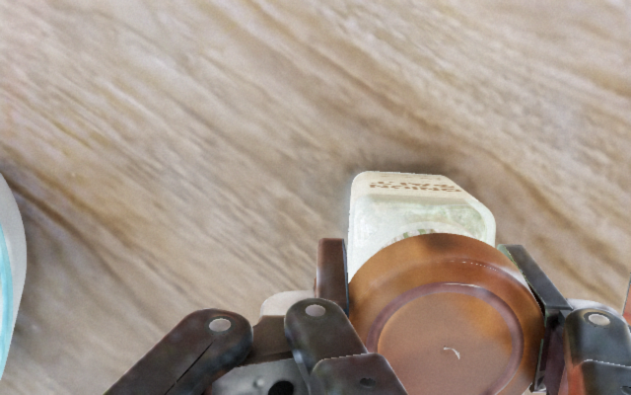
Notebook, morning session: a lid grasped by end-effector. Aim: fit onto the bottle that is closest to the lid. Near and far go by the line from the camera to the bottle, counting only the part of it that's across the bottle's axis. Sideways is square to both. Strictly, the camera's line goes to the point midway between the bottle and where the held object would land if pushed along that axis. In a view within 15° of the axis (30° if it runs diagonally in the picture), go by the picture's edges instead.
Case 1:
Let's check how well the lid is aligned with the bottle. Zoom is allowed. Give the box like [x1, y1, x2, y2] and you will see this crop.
[200, 75, 520, 395]
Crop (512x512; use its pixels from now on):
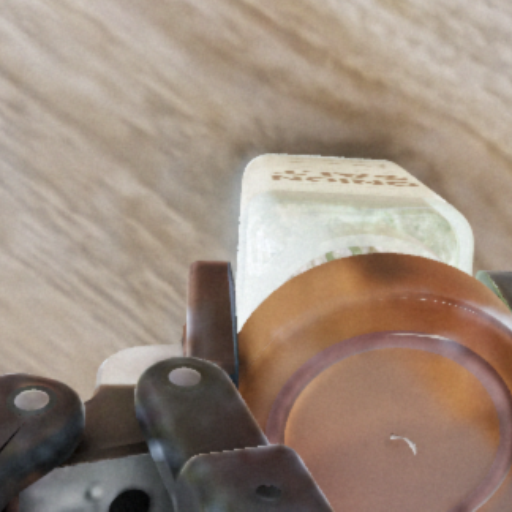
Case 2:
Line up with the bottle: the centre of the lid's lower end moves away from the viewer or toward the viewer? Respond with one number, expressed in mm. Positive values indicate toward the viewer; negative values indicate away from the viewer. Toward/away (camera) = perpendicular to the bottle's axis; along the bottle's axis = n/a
1
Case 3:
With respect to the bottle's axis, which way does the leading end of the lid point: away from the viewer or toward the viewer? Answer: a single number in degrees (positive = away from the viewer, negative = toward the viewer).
-14.8
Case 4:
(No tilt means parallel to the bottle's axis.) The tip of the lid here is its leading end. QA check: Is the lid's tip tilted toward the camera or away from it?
The tip is tilted 14.8° toward the camera.
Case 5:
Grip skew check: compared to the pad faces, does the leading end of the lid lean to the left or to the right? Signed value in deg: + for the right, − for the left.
0.3
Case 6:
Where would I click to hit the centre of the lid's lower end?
[376, 389]
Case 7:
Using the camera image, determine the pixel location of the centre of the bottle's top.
[363, 349]
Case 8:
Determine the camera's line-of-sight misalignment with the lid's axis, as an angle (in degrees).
35.1 degrees
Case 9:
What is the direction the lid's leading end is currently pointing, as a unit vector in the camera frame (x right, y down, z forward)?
[0.01, -0.39, 0.92]
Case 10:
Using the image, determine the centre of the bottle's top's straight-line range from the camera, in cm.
16.8 cm
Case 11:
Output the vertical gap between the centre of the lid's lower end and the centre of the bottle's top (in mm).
18 mm
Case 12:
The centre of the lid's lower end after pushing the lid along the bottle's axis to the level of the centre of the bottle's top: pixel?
[362, 353]
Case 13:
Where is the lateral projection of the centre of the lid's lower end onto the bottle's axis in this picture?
[377, 385]
